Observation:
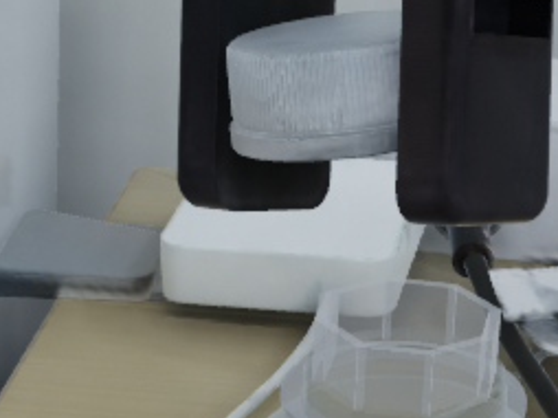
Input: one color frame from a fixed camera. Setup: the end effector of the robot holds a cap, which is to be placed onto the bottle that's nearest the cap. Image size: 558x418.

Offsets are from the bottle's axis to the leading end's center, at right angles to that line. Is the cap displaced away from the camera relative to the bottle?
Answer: No
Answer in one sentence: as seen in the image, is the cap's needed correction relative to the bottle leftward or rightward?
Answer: Its needed correction is rightward.
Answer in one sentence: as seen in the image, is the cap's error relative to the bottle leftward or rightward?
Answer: Its error is leftward.
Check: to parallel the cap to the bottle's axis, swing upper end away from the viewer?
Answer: No
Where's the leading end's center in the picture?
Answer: [355, 132]
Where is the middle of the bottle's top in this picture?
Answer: [409, 314]
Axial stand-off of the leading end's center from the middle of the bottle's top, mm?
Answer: 25 mm
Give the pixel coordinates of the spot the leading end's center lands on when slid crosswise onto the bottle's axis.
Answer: [420, 124]
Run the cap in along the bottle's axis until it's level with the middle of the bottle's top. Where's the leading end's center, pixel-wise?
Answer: [346, 326]
